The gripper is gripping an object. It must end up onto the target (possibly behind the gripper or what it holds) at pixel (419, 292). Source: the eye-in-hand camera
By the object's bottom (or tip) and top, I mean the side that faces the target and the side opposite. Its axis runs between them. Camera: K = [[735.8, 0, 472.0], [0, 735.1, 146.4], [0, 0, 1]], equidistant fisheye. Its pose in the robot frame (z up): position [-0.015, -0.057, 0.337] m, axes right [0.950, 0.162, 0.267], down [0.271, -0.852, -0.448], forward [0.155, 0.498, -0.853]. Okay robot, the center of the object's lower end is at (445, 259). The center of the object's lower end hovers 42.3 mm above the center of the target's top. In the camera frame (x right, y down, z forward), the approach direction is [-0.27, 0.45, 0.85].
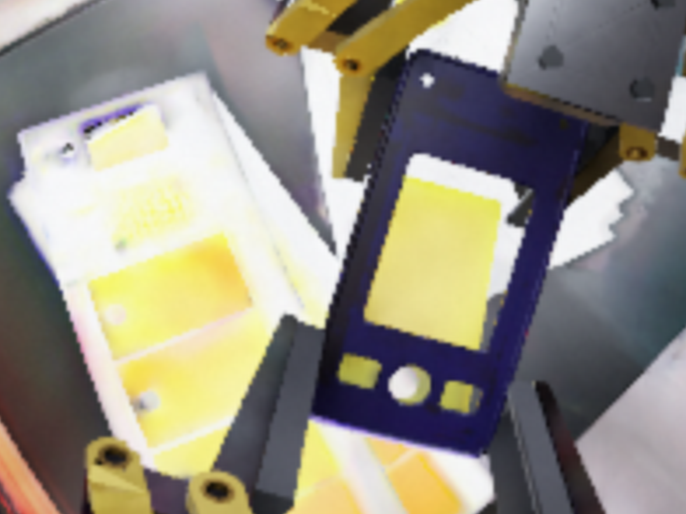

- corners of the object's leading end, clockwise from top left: (409, 45), (589, 105), (481, 455), (299, 410)
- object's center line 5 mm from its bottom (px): (448, 261)
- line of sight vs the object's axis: 11°
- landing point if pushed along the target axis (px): (414, 300)
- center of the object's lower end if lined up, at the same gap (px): (450, 250)
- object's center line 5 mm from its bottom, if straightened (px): (450, 253)
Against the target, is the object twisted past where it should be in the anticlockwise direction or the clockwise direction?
clockwise
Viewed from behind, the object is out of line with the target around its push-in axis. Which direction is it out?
Clockwise
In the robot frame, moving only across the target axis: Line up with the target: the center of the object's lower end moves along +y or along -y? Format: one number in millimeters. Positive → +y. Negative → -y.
2.7
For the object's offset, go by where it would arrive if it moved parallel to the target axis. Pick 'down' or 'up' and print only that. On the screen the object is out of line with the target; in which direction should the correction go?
up
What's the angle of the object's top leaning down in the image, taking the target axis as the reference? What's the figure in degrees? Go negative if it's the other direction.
26
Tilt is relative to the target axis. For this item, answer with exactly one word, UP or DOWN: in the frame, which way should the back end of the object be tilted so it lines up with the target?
UP
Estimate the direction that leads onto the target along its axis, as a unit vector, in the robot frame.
[0.00, 0.00, -1.00]
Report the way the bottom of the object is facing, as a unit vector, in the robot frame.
[0.00, 0.44, -0.90]
